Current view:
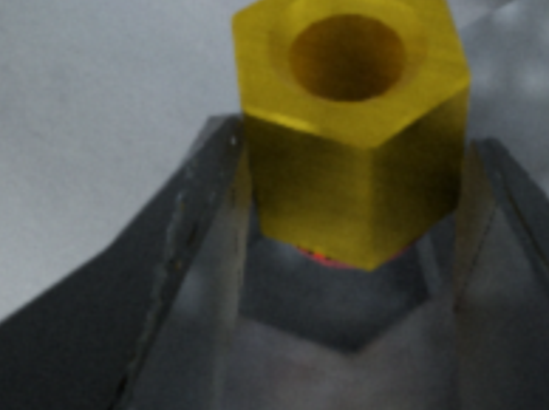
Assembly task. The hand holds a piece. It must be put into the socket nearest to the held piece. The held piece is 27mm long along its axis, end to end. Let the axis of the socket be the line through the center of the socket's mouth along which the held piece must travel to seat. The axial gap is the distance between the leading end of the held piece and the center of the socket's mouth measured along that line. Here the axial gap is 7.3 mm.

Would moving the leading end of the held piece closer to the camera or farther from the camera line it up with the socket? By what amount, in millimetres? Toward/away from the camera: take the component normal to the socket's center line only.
2 mm closer
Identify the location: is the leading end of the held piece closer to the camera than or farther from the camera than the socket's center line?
Farther
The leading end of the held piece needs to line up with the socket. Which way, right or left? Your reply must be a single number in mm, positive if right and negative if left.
-2
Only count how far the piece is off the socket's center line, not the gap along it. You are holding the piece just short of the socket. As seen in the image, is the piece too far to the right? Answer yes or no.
Yes
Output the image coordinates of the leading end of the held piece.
[351, 200]
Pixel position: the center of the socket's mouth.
[331, 248]
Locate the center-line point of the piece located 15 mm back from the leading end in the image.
[349, 119]
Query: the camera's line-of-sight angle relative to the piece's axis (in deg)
34
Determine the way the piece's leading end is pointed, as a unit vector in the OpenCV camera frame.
[0.05, 0.71, 0.71]
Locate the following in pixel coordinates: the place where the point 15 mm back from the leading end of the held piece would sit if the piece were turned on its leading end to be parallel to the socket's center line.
[351, 118]
